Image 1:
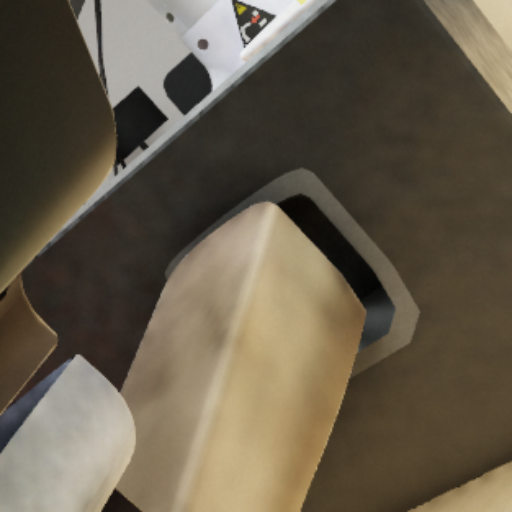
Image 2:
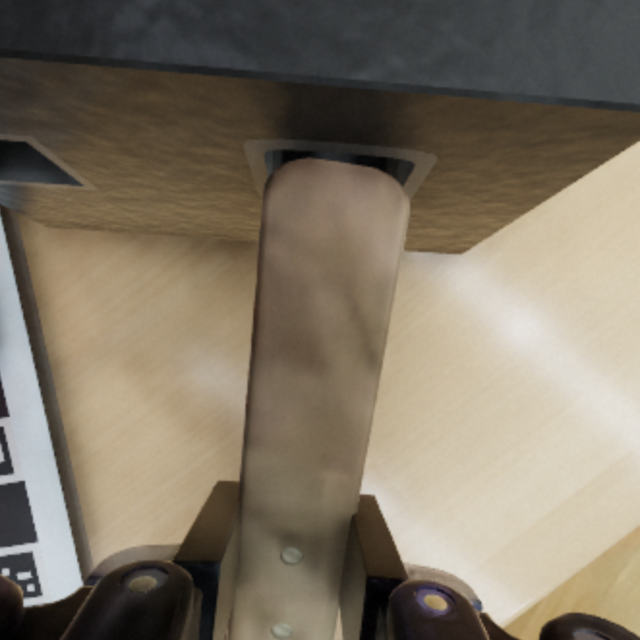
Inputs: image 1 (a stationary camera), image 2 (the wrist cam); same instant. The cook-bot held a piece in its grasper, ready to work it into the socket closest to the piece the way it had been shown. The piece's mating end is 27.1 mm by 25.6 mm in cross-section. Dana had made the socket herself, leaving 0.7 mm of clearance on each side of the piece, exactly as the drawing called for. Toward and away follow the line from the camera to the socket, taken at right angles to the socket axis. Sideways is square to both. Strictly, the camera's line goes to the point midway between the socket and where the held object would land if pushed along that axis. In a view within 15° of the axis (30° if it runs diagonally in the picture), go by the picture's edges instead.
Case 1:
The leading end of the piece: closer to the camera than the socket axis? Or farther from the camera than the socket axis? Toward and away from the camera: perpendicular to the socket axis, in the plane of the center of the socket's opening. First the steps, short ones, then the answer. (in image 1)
Image 1: leading end at (278, 282), socket at (295, 295)
Image 2: leading end at (337, 186), socket at (335, 186)
Let g be the gap along the axis, d the offset away from image 1's camera, and s the offset to the right in image 1
s ≈ -3.4 mm
In image 1 it looks -0.8 mm out along the axis: 0.55 g + 0.83 d + 0.02 s = -0.8
In image 2 it looks -0.1 mm out along the axis: 0.93 g + 0.15 d + 0.34 s = -0.1
Solving: g = 1.4 mm, d = -1.8 mm
=> Closer
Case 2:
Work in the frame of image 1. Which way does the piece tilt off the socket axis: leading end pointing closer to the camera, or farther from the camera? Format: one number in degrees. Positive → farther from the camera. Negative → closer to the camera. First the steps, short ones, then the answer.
Leading end at (278, 282)
30 mm back along its center line: (215, 403)
If it were straight, that would be at (224, 394)
The difference has a component of 12.0 px farther from the camera
At about 5.76 px/mm, that's 12.0 / 5.76 = 2.1 mm
Its rear end leans asin(2.1 / 30) = 4° that way, so its leading end points closer to the camera
=> -4
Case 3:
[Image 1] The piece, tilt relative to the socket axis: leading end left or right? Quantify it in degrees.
1° right
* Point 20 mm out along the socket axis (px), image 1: (264, 365)
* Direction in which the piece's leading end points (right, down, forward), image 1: [0.25, -0.52, 0.82]
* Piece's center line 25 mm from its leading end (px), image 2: (321, 314)
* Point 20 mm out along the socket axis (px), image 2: (330, 286)
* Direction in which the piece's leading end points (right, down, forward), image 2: [0.12, -0.99, -0.10]
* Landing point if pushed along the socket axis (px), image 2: (337, 179)
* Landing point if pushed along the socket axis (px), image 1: (280, 277)
